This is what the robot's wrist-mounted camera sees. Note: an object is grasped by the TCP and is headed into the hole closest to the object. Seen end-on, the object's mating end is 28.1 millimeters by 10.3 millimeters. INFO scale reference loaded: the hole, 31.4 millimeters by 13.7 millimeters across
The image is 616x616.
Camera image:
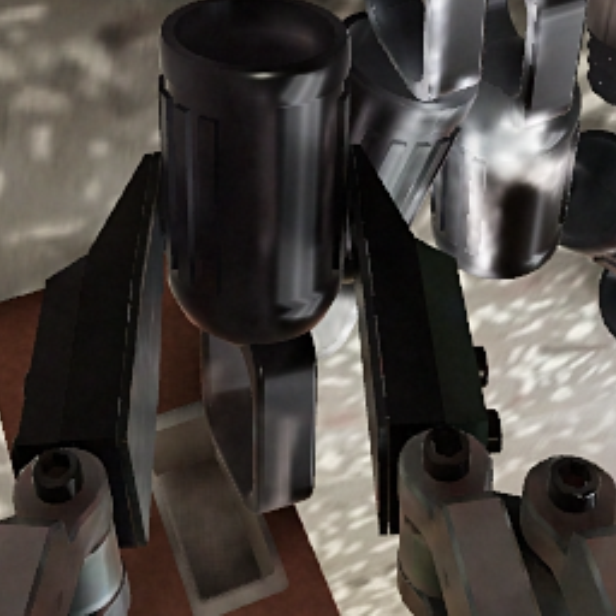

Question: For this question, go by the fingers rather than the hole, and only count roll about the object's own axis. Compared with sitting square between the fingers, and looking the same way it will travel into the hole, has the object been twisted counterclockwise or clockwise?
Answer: counterclockwise
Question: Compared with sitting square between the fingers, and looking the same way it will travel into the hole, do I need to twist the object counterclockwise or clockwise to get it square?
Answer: clockwise
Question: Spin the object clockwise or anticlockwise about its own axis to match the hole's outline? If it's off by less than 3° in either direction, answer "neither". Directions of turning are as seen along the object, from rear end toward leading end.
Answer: neither
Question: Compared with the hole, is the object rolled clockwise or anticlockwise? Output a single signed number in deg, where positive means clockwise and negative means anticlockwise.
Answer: -1
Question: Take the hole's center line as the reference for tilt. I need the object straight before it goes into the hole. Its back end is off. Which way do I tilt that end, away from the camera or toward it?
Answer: Toward the camera.
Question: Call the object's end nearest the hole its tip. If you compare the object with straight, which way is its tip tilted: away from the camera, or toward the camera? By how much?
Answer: Toward the camera, 18 degrees
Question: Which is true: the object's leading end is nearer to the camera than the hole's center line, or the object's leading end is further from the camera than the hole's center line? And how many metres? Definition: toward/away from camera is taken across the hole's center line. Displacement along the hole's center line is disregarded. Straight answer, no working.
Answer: 0.0031 m further
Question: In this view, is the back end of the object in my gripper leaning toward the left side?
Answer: No
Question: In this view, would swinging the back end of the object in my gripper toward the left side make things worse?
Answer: No
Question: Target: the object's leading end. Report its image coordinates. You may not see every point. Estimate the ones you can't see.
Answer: (255, 469)
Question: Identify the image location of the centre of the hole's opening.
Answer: (207, 501)
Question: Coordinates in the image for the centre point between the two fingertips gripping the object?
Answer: (254, 160)
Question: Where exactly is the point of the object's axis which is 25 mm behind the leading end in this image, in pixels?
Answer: (259, 352)
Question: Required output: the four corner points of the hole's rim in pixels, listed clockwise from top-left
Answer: (142, 436), (215, 411), (277, 572), (198, 602)
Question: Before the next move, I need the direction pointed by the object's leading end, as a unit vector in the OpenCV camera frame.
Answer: [-0.04, 0.91, 0.42]
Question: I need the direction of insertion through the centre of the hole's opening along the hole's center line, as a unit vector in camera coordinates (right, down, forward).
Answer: [-0.02, 0.73, 0.68]
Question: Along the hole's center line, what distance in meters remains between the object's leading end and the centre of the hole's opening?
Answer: 0.0048 m
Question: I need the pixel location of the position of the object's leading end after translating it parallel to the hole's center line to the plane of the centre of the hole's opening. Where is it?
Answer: (255, 482)
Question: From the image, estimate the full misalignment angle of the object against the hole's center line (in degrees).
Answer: 18
